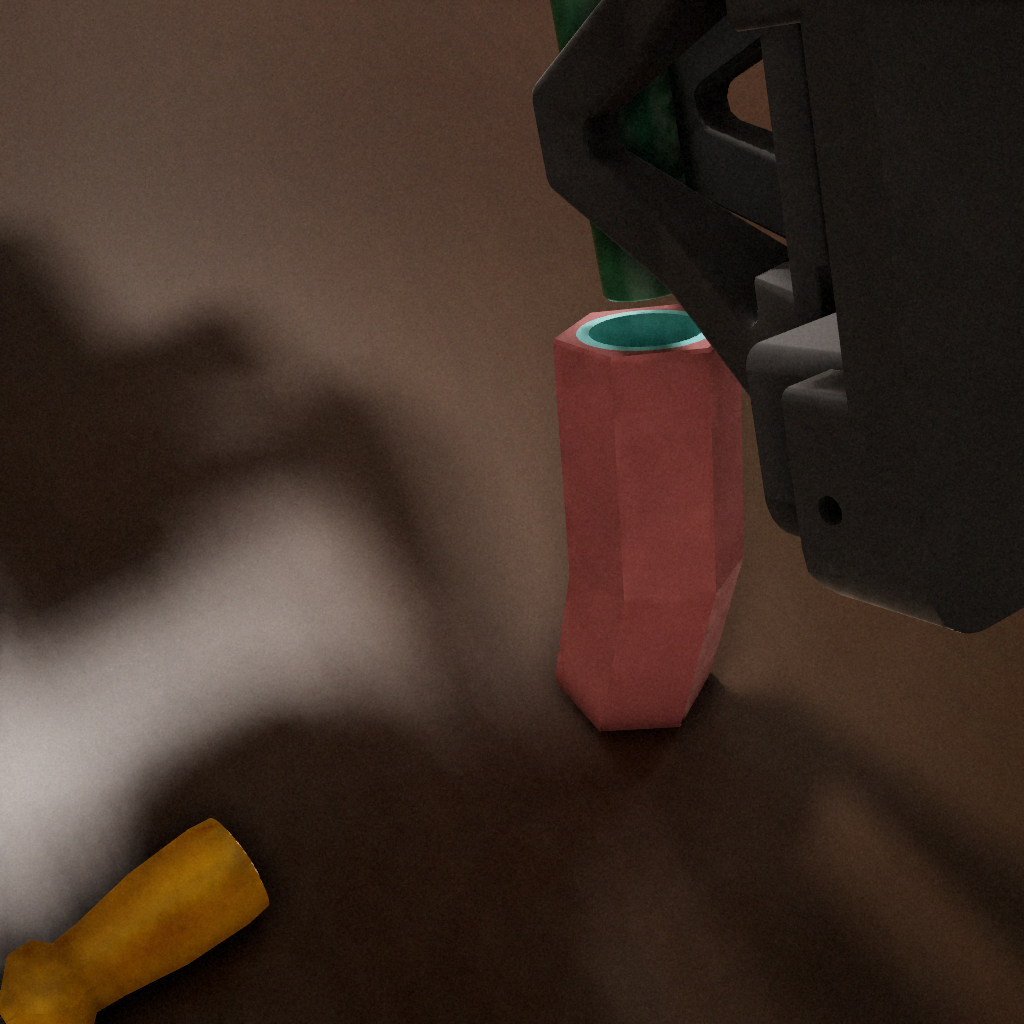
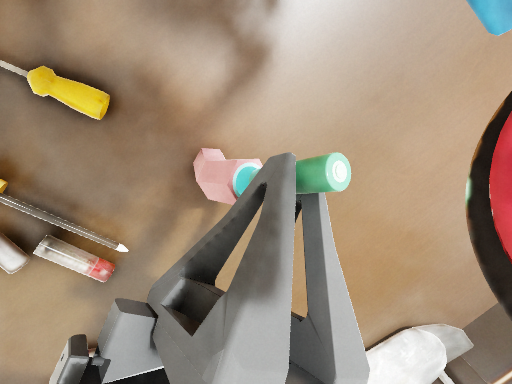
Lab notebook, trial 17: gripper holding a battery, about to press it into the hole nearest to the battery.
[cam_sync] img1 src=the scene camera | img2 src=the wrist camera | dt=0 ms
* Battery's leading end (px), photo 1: [652, 289]
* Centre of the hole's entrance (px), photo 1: [646, 329]
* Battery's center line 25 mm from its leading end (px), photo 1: [622, 112]
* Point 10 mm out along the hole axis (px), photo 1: [643, 260]
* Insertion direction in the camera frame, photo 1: [0.08, 0.91, 0.40]
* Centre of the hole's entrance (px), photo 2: [249, 182]
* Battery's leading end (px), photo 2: [259, 182]
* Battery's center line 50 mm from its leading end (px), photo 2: [341, 171]
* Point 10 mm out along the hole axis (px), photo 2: [261, 183]
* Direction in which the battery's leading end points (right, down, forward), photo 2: [-0.57, 0.05, 0.82]
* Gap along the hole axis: 5 mm
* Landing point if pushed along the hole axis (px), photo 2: [253, 182]
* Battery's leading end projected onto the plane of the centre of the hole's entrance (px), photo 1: [653, 324]
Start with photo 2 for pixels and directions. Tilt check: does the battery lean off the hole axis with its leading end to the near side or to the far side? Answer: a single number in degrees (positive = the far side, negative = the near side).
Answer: 1
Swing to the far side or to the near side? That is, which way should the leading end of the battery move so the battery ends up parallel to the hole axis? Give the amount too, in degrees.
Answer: Near side, 1 deg
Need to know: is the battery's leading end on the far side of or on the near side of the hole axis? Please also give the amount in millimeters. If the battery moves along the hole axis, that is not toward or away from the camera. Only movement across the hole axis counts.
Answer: Far side, 3 mm
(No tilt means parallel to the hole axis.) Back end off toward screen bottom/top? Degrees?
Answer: Toward screen top, 8°
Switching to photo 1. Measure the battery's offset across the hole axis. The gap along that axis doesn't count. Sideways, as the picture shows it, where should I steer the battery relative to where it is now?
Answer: Further left
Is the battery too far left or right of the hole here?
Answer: right
